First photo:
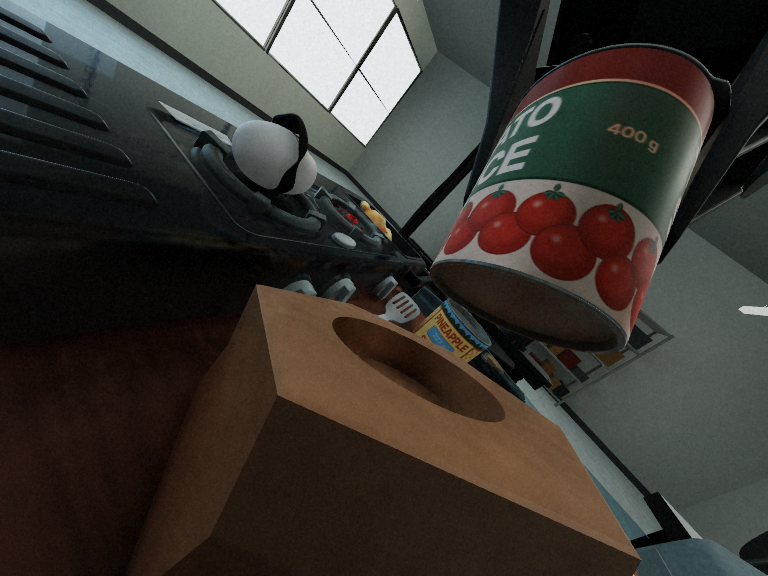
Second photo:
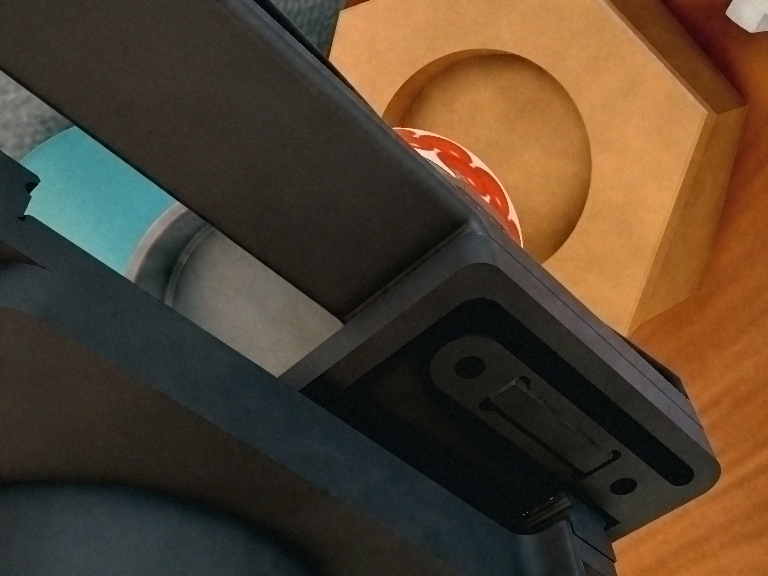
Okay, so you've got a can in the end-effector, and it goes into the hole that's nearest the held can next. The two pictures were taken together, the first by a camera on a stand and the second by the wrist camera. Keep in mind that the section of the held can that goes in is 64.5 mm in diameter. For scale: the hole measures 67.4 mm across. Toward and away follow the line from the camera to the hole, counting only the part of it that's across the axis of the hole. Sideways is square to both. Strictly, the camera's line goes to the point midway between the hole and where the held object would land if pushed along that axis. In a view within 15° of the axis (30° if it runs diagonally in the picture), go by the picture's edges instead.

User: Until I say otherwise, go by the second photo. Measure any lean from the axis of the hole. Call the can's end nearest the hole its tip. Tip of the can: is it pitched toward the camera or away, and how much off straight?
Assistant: Away, 8°
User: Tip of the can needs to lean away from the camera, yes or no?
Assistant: No
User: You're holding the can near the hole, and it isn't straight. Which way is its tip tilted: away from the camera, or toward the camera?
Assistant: away
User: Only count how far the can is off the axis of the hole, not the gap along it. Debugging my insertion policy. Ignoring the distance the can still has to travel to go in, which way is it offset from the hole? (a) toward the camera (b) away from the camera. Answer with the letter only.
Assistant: b
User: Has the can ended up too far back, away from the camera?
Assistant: Yes
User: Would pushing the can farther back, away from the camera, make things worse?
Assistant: Yes
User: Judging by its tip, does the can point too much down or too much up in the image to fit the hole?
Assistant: up
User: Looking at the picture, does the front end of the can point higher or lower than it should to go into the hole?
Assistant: higher
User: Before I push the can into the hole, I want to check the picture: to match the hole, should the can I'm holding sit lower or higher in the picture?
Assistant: higher
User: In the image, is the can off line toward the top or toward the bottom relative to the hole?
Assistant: Toward the bottom
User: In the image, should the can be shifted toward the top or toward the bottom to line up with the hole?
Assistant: Toward the top
